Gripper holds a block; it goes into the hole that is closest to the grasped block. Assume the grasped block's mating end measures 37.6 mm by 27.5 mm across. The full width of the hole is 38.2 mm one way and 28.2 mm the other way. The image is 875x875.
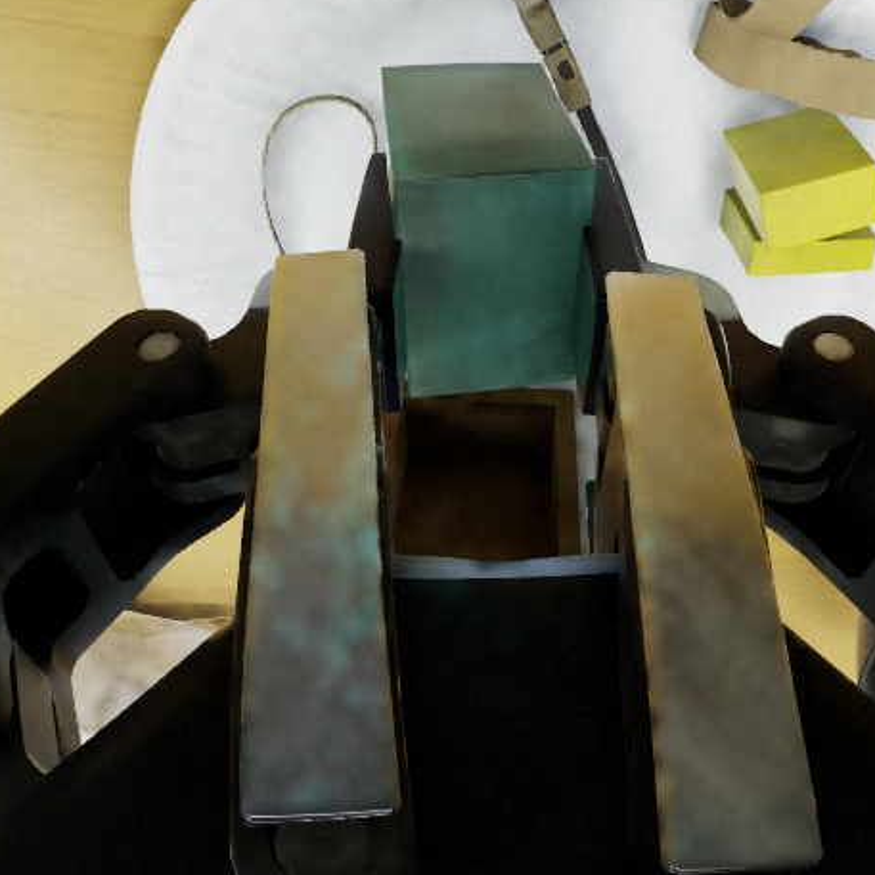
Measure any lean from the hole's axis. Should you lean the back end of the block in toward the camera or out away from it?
away
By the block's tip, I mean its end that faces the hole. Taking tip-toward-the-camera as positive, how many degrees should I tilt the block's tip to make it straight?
3.4 degrees
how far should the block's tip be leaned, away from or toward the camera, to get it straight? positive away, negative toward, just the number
-3.4°
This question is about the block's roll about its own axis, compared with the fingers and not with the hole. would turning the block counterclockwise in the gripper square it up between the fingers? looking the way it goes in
no
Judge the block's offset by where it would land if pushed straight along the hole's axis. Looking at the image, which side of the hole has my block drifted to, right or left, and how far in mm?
Right, 1 mm
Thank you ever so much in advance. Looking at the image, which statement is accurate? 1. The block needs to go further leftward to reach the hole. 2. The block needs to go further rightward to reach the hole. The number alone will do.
1
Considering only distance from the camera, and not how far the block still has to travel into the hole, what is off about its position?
It is too far from the camera
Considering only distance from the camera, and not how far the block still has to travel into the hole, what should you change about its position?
Move it closer to the camera
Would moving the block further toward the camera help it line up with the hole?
Yes
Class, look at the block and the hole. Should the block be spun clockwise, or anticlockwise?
clockwise
